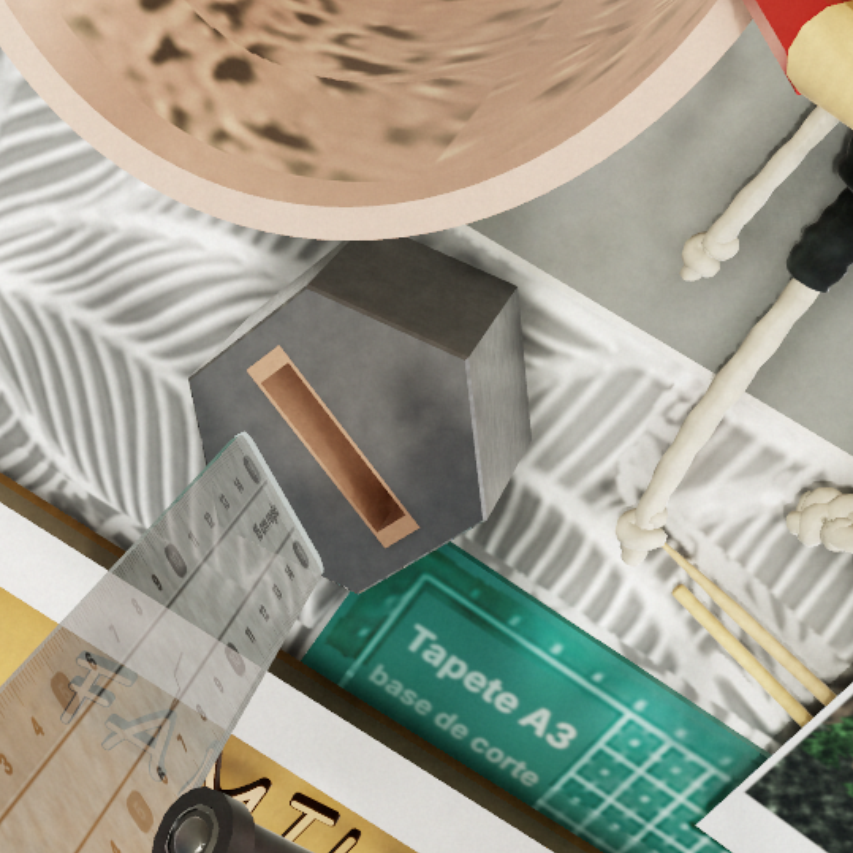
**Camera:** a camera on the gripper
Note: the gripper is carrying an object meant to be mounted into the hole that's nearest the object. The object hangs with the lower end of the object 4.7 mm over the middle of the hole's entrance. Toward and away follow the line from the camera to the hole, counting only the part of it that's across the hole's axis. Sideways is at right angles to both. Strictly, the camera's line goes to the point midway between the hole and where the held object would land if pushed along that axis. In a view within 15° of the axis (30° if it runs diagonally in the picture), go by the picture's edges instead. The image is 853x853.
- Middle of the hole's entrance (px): (333, 449)
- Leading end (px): (282, 500)
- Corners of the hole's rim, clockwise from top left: (260, 383), (288, 362), (405, 514), (376, 532)
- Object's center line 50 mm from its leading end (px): (215, 592)
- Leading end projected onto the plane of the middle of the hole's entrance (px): (291, 489)
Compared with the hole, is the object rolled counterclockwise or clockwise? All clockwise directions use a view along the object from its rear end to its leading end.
Clockwise
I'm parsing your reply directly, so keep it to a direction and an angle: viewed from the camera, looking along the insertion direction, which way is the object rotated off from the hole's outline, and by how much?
clockwise 7.3°
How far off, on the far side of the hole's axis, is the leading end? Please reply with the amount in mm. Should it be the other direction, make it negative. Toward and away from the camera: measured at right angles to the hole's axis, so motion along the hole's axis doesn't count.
+11.9
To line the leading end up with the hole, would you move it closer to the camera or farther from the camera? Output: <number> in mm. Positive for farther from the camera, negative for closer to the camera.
-11.9
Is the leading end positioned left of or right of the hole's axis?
Left
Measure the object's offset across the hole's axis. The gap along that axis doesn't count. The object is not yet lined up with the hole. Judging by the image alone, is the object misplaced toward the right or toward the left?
Toward the left
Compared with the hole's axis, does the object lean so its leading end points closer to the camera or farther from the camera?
Farther
